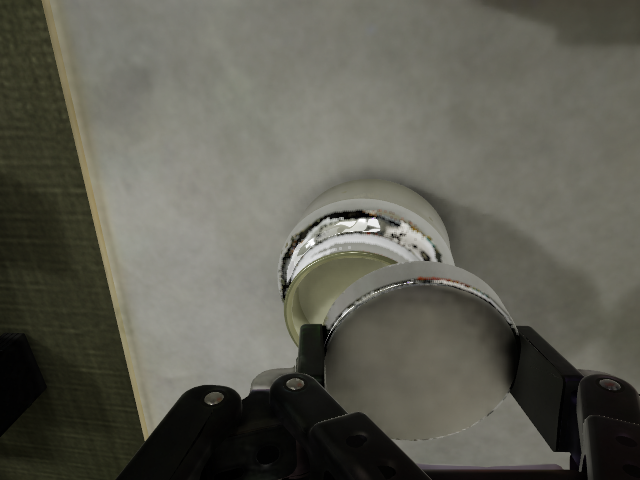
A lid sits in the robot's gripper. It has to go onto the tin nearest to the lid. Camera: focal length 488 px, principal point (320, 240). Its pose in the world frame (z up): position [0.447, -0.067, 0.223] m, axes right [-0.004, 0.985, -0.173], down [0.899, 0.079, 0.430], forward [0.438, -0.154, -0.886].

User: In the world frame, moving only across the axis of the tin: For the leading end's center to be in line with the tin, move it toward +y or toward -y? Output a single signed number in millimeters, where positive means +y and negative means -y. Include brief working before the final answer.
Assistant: Move to the right ≈ -21.0 mm, along [0.02, 1.00, 0.00]
Move away from the viewer ≈ 9.9 mm, along [1.00, -0.02, 0.00]
y: -21.0 × 1.0 + 9.9 × -0.02 = -21.2 mm
So: -21.2
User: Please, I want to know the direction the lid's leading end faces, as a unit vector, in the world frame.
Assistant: [0.02, -0.16, -0.99]
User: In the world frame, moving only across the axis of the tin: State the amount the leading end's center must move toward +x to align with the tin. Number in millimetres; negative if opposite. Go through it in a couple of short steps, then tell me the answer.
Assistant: Move to the right ≈ -21.0 mm, along [0.02, 1.00, 0.00]
Move away from the viewer ≈ 9.9 mm, along [1.00, -0.02, 0.00]
x: -21.0 × 0.02 + 9.9 × 1.0 = 9.5 mm
So: +9.5
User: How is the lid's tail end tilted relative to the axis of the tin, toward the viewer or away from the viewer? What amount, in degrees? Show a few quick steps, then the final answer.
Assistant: Leading end at (413, 344)
10 mm back along its center line: (418, 363)
If it were straight, that would be at (413, 363)
The difference has a component of 0.6 px toward the viewer
At about 2.49 px/mm, that's 0.6 / 2.49 = 0.2 mm
Its tail end leans asin(0.2 / 10) = 1° that way, so its leading end points away from the viewer
So: Toward, 1°
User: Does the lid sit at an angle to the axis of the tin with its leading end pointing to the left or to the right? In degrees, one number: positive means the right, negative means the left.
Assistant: -9
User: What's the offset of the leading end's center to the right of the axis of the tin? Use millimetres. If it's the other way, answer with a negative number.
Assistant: +21.0
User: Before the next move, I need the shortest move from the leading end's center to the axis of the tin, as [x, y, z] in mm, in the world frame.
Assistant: [9.6, -21.1, 0.0]
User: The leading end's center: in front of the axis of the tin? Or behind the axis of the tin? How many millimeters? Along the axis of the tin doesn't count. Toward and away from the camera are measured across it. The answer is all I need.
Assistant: In front, 9.9 mm
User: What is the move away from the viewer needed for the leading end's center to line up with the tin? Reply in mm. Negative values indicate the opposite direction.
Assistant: +9.9
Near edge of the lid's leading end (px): (424, 260)
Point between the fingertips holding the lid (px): (411, 343)
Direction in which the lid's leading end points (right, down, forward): [0.01, -0.42, 0.91]
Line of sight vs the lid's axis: 38°
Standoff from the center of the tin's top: 24.0 mm
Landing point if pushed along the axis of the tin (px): (413, 305)
